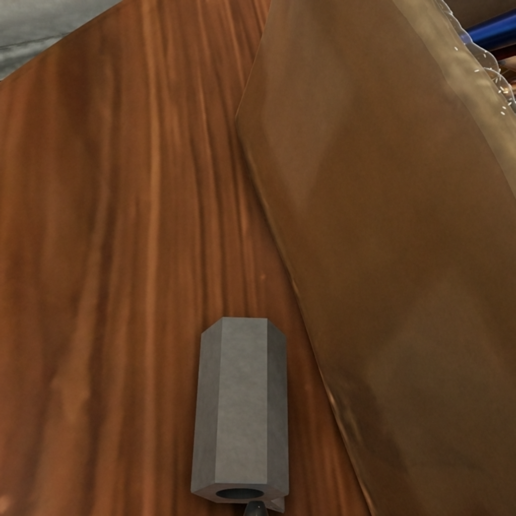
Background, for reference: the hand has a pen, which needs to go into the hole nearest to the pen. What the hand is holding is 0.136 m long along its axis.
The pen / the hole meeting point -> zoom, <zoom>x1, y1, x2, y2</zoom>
<zoom>150, 356, 310, 516</zoom>
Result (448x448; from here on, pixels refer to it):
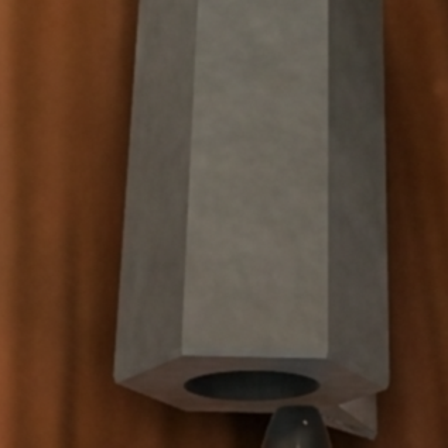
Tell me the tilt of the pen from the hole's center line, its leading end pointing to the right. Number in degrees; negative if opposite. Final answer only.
0
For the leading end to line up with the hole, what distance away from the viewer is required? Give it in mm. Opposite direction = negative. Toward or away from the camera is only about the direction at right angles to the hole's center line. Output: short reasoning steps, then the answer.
Leading end at (297, 404), hole at (251, 386)
Gap along the axis ≈ 1.2 mm
Pushed straight in, it lands at (297, 391)
Its miss has a component of 4.2 px away from the viewer
Scale that way ≈ 2.68 px/mm
Offset = 4.2 / 2.68 = 1.6 mm
=> -1.6
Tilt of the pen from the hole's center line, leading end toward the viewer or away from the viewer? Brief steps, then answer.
If it were straight, the pen would be seen about 78° from end-on
It's seen about 92° from end-on
Its rear end leans 92 - 78 = 14° away from the viewer, so its leading end points toward the viewer
=> toward
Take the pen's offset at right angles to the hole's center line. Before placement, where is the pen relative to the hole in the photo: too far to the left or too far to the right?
It's too far to the right.
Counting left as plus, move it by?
4.0 mm
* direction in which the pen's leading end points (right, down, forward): [0.01, -0.94, 0.35]
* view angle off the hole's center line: 77°
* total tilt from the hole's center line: 14°
